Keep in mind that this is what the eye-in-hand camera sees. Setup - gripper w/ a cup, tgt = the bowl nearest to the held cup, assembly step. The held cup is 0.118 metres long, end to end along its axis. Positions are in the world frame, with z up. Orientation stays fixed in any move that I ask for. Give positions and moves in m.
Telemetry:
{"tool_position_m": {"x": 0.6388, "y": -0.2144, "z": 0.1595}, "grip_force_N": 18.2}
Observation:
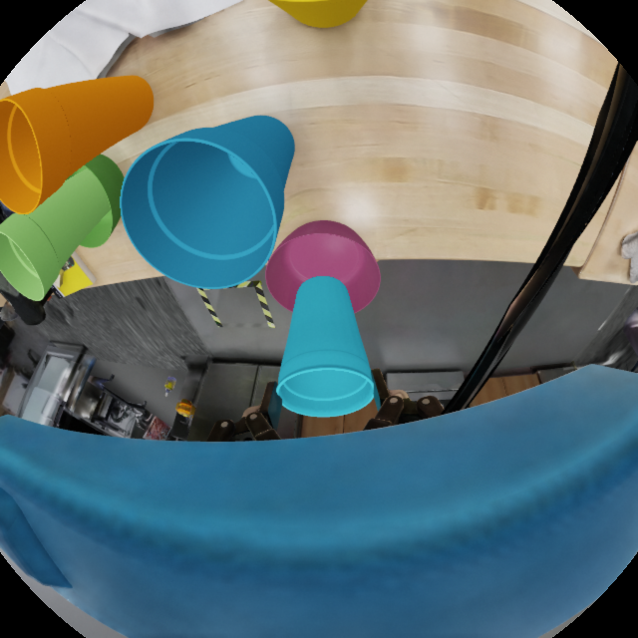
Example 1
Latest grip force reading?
18.2 N

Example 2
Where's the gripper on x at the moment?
0.6388

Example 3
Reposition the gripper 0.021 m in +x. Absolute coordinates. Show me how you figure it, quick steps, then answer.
Now at {"x": 0.6388, "y": -0.2144, "z": 0.1595}
Move by {"x": 0.0210, "y": 0.0000, "z": 0.0000}
x: 0.6388 + 0.0210 = 0.6598
y: -0.2144 + 0.0000 = -0.2144
z: 0.1595 + 0.0000 = 0.1595
Final answer: {"x": 0.6598, "y": -0.2144, "z": 0.1595}
